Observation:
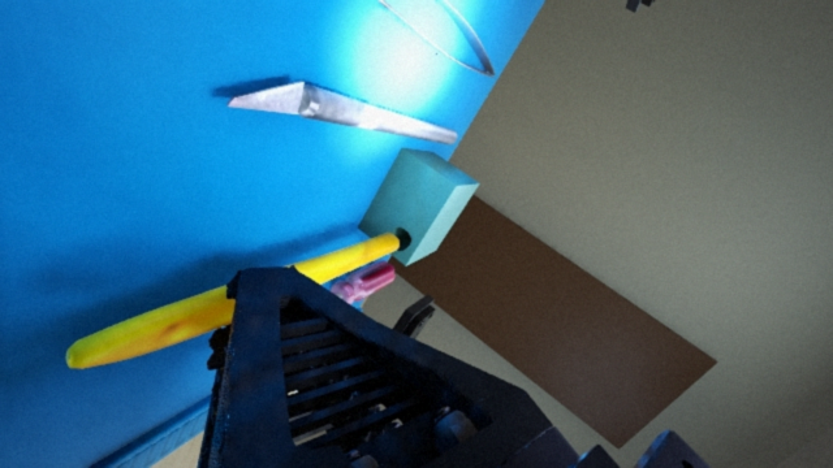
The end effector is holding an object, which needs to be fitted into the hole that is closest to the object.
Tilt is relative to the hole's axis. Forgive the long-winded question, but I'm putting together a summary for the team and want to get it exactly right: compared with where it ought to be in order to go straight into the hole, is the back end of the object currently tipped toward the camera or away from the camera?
Away
